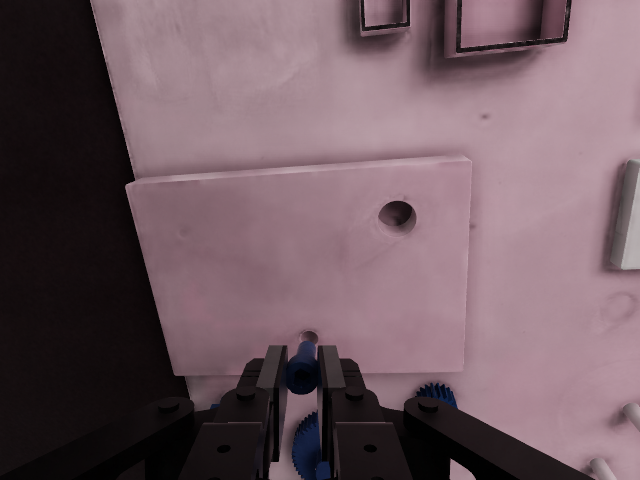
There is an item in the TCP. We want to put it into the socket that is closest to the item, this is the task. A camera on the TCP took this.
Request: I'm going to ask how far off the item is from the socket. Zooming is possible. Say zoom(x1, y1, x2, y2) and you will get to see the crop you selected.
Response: zoom(240, 280, 400, 440)
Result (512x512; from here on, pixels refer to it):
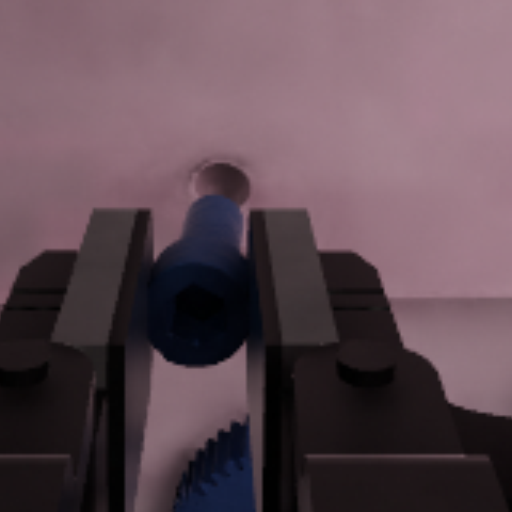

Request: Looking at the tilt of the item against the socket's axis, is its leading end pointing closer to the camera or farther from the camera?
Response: Farther

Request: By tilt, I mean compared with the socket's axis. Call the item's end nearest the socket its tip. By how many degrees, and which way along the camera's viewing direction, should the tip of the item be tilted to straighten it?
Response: 14° toward the camera

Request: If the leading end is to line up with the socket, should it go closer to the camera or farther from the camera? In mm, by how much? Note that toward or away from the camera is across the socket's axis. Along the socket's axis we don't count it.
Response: 13.7 mm farther

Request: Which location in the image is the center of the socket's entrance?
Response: (222, 187)

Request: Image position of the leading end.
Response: (214, 221)

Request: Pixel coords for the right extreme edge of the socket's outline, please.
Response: (249, 193)

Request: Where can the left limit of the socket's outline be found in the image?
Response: (195, 182)

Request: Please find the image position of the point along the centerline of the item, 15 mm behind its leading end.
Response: (204, 270)

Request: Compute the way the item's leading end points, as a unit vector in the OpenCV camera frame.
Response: [0.05, -0.12, 0.99]

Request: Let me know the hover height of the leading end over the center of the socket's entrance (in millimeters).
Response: 27.1

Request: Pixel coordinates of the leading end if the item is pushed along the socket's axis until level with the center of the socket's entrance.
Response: (236, 112)

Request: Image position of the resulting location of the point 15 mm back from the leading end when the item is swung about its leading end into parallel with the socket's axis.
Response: (199, 298)
